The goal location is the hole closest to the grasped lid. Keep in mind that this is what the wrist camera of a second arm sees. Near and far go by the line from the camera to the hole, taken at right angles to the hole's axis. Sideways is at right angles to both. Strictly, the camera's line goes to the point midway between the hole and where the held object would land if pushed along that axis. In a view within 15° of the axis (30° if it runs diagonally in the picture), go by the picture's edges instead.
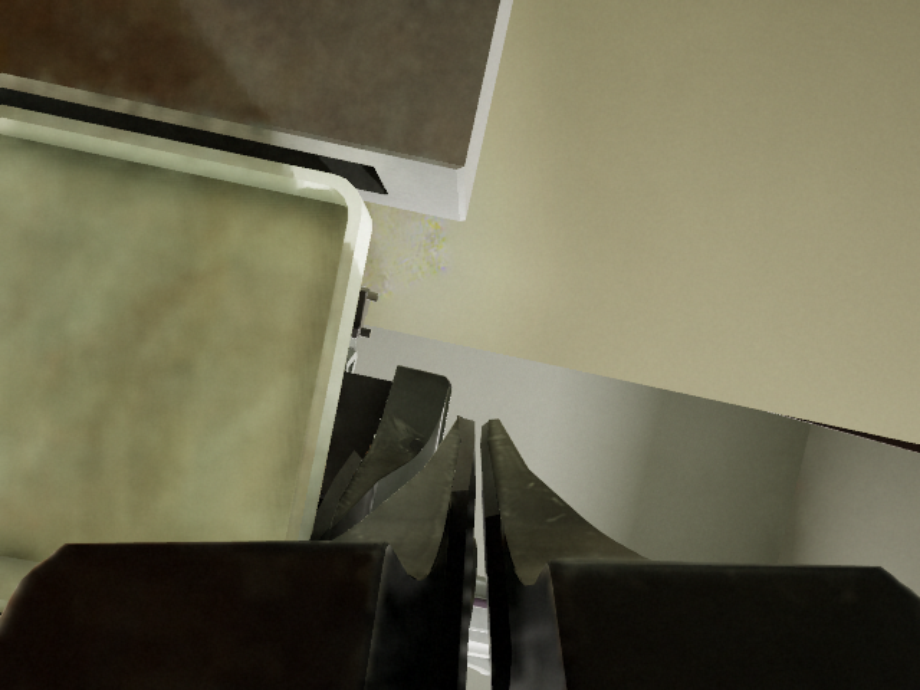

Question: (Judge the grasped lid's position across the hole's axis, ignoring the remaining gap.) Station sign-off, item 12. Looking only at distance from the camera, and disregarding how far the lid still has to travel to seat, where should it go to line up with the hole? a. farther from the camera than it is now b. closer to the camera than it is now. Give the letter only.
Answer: a
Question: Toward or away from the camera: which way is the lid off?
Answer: Toward the camera
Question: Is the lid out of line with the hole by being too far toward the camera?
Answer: Yes
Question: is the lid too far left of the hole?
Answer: yes
